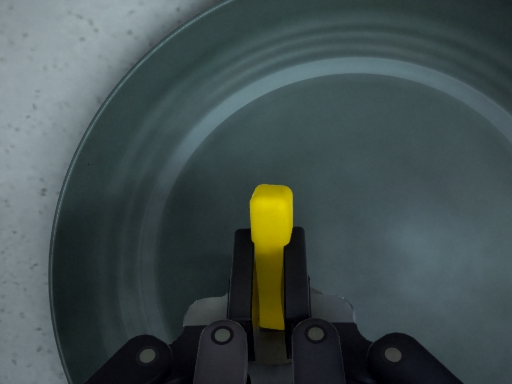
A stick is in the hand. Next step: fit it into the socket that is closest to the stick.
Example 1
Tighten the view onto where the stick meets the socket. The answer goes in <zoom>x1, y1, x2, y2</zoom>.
<zoom>170, 160, 370, 360</zoom>
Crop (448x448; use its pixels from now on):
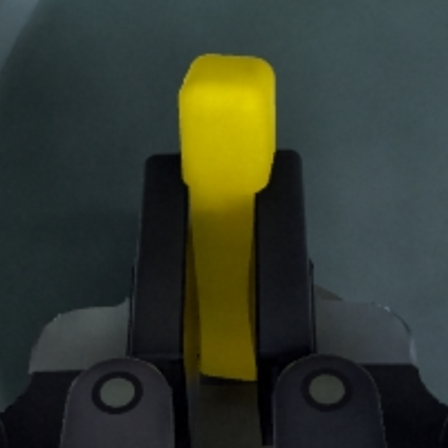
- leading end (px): x=235, y=358
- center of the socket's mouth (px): x=234, y=355
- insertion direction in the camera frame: [0.10, 0.90, 0.42]
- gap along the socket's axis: 2.4 mm
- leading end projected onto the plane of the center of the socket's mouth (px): x=236, y=370
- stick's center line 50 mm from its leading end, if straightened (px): x=204, y=73
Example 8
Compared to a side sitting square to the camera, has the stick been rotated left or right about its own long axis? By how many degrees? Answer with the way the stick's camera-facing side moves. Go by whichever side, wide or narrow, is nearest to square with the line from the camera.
left, 11°
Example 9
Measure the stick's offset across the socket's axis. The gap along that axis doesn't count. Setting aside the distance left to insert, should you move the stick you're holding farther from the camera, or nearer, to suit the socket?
Farther
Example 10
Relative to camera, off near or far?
Near
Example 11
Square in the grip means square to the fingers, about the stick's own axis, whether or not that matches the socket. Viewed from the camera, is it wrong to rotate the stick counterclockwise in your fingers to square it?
No
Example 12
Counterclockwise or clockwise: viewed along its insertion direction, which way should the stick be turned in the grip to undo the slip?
It should be turned counterclockwise in the grip.
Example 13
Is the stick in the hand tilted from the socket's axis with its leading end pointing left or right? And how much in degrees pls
left, 3°
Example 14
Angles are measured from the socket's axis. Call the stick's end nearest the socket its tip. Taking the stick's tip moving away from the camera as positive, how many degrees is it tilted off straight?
5°
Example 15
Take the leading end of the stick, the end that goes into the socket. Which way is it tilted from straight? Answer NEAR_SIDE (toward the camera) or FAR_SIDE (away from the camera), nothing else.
FAR_SIDE
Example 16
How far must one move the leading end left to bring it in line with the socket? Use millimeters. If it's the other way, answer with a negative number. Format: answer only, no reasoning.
0.1
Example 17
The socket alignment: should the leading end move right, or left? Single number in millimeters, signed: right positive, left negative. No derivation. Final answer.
-0.1
